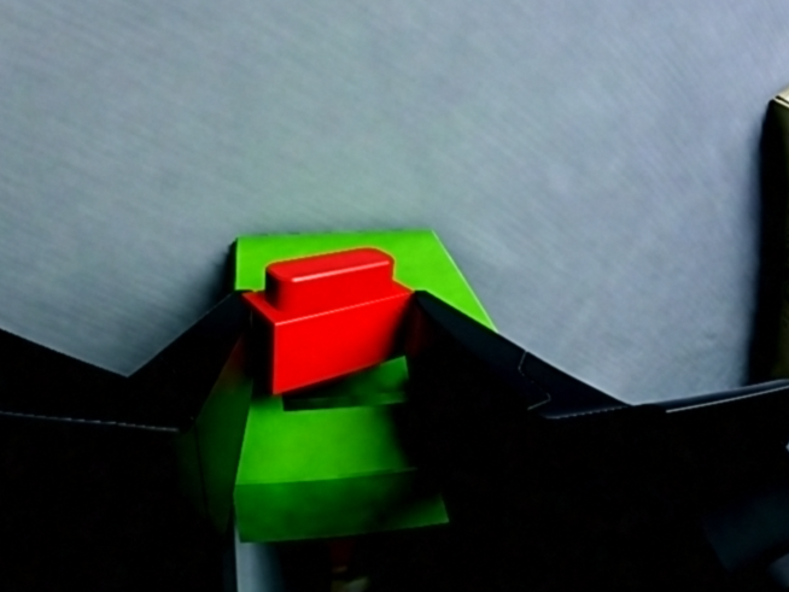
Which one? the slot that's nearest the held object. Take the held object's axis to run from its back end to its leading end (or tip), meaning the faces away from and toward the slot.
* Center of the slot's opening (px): (359, 379)
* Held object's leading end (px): (326, 358)
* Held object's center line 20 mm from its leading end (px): (331, 270)
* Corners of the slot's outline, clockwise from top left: (279, 359), (424, 350), (444, 398), (283, 411)
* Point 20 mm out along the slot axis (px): (366, 304)
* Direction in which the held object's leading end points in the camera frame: [-0.02, 0.94, 0.34]
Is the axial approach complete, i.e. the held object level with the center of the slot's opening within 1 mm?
No
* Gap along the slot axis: 6.0 mm
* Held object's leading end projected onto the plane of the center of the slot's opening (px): (325, 379)
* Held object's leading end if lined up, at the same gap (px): (361, 358)
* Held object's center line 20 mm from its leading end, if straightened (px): (329, 278)
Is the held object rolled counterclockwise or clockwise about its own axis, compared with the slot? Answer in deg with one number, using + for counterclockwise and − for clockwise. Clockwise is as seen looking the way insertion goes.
24.2
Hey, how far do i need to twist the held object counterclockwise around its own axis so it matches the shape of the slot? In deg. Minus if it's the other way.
-24.2
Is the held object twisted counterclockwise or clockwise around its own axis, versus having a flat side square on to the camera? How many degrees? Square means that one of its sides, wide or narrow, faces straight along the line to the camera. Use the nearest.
Counterclockwise, 33.8°
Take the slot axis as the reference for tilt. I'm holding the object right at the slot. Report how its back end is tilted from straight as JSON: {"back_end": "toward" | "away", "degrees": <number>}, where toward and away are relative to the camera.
{"back_end": "away", "degrees": 9.9}
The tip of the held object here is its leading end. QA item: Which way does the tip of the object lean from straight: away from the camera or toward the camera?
The tip leans 9.9° toward the camera.
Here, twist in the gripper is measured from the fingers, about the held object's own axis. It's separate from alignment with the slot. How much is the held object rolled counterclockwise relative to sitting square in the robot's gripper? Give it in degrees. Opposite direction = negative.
27.8
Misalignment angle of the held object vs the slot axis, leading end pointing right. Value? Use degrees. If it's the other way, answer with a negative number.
-0.4
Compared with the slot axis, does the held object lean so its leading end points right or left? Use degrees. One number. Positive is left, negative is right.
0.4
